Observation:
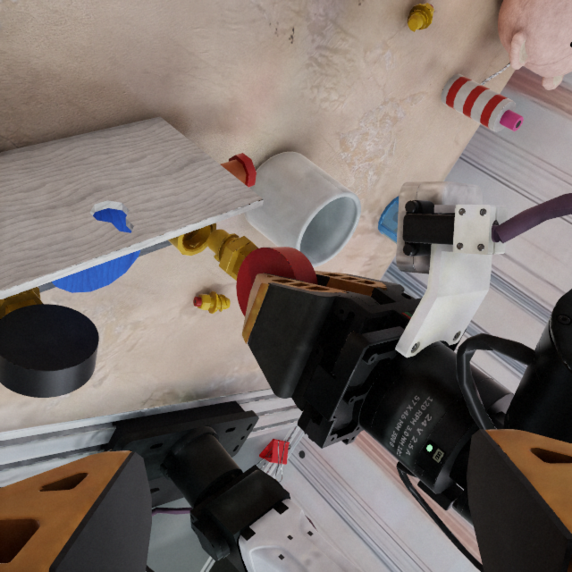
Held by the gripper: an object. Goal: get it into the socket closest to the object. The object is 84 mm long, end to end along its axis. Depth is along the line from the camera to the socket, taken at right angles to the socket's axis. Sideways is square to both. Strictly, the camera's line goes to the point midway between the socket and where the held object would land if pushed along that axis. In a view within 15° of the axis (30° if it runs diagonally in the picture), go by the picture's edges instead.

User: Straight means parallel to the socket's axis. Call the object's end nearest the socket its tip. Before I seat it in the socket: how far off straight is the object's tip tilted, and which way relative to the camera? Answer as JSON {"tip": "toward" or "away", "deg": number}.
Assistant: {"tip": "away", "deg": 3}
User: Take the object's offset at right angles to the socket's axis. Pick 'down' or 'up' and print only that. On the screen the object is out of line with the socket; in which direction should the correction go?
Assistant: down
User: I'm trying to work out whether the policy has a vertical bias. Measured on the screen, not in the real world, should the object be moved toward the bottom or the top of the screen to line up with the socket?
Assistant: Bottom
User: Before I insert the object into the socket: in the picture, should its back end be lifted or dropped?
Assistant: Dropped
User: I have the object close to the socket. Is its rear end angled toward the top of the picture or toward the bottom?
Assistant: Top
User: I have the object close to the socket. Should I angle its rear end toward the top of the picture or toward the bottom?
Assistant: Bottom
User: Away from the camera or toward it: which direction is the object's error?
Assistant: Away from the camera.
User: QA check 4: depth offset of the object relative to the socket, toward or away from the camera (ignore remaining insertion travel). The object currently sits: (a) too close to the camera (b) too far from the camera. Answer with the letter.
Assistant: b
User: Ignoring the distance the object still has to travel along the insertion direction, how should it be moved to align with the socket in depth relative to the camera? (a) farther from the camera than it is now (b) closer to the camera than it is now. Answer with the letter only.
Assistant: b
